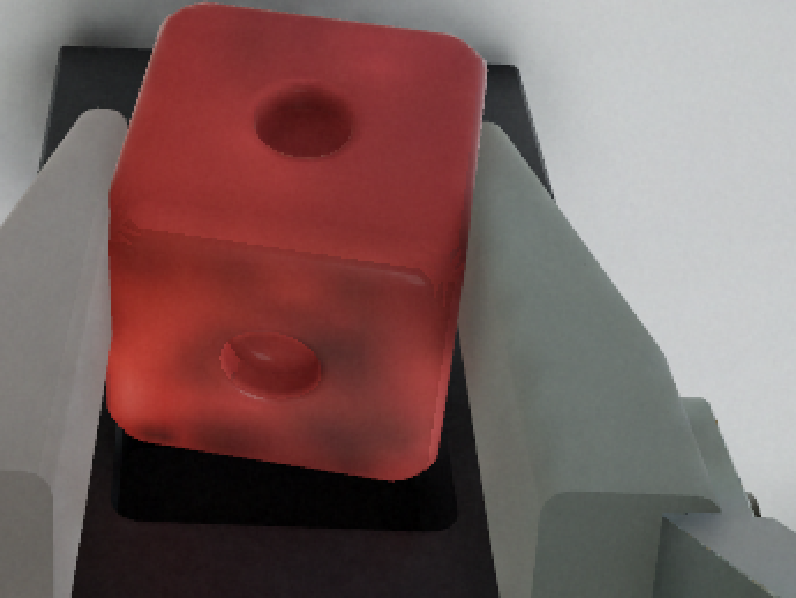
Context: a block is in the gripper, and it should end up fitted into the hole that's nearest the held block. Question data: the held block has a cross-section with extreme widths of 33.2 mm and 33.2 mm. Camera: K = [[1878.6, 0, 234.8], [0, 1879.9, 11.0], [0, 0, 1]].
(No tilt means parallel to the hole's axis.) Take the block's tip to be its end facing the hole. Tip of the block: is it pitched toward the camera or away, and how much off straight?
Away, 14°
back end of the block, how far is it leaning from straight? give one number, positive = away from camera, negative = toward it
-14°
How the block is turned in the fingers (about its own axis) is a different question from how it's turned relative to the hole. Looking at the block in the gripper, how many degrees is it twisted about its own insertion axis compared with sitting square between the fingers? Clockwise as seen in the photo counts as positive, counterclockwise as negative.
8°
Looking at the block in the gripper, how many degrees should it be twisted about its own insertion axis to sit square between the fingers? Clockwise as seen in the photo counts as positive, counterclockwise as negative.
-8°
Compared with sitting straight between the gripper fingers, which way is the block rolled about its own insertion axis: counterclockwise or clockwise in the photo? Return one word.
clockwise
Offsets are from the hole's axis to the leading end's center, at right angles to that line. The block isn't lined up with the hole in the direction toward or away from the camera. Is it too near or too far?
Too far
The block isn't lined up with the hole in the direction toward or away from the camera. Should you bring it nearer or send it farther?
Nearer
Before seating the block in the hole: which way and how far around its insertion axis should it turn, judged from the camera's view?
counterclockwise 10°
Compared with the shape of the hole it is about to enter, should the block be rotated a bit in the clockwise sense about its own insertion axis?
No
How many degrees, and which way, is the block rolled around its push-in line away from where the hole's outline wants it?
10° clockwise.
